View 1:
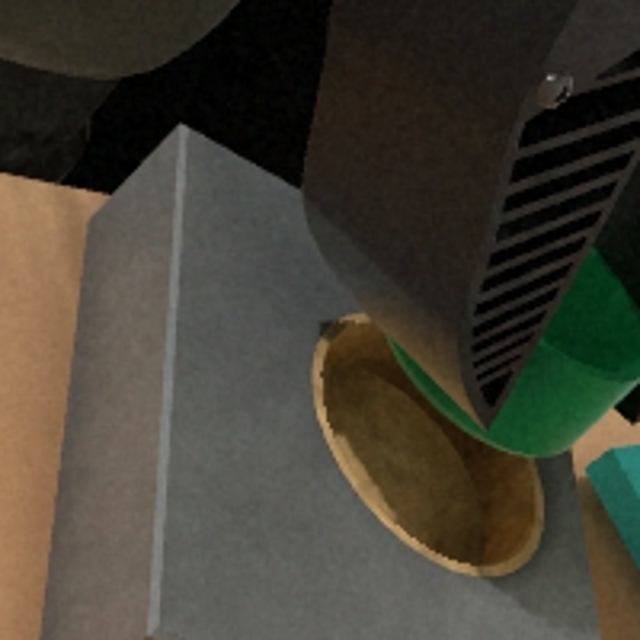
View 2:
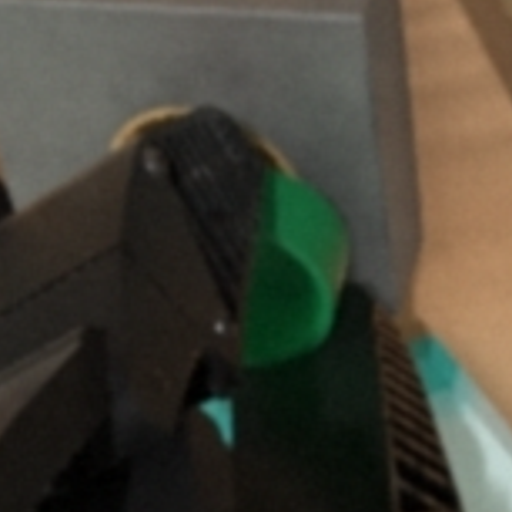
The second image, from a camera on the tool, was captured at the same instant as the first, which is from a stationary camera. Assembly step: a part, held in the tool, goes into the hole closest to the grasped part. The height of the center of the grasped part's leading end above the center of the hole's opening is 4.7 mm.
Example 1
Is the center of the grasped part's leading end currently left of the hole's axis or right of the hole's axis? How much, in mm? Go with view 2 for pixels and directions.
Right, 10.7 mm

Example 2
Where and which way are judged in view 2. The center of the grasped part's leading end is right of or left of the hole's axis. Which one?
Right

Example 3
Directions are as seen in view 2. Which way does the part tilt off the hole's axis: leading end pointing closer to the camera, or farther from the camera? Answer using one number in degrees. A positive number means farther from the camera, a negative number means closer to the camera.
5

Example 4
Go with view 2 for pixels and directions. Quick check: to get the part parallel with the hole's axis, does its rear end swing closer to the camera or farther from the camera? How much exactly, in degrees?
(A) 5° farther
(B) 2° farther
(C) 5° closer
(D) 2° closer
A

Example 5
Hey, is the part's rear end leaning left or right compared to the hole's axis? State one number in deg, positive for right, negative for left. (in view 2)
4

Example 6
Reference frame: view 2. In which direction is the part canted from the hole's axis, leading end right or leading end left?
Left
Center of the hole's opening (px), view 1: [432, 439]
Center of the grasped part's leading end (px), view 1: [473, 362]
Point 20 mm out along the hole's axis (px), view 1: [549, 344]
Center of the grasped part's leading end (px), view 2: [258, 234]
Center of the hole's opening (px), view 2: [206, 193]
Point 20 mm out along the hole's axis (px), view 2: [161, 275]
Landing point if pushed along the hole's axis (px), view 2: [267, 214]
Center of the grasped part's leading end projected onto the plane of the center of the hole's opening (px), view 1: [447, 383]
